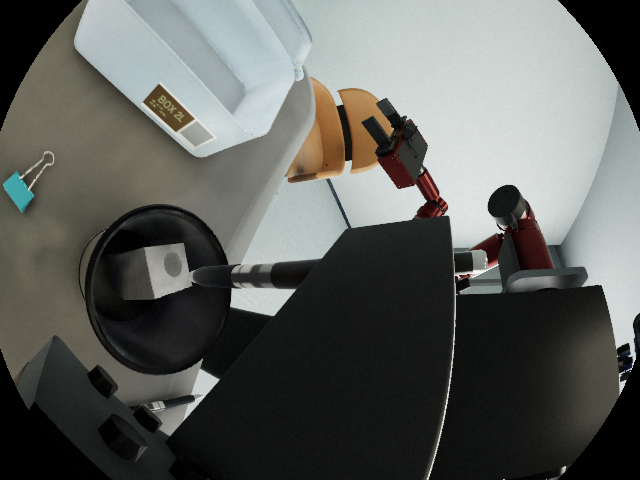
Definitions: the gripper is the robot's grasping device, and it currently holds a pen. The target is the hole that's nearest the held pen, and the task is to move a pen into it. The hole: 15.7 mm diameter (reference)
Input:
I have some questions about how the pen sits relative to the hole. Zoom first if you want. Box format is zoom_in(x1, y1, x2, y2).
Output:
zoom_in(140, 220, 250, 330)
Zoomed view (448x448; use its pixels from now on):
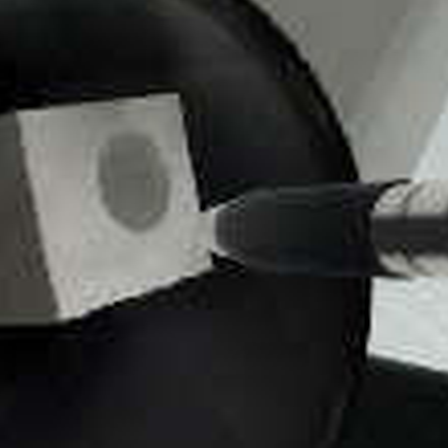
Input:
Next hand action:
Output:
Tilt the pen's back end 2° toward the top of the picture and 20° to the far side, pivoting on its leading end. Shift the pen 0.85 cm toward the top of the picture and 0.20 cm to the near side. Then slide it straight in.
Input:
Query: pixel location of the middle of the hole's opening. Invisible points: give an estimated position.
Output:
(135, 181)
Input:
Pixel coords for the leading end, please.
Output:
(197, 229)
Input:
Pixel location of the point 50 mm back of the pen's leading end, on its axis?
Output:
(394, 229)
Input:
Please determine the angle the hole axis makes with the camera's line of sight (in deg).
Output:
42°
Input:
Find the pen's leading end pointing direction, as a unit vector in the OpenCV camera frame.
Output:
[-0.85, 0.12, 0.52]
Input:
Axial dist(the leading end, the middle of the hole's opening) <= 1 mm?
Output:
no
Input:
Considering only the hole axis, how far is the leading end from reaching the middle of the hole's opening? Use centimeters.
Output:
1.03 cm
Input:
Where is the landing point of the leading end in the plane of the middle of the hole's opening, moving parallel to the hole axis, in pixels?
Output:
(153, 235)
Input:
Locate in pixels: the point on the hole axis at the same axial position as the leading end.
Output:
(179, 174)
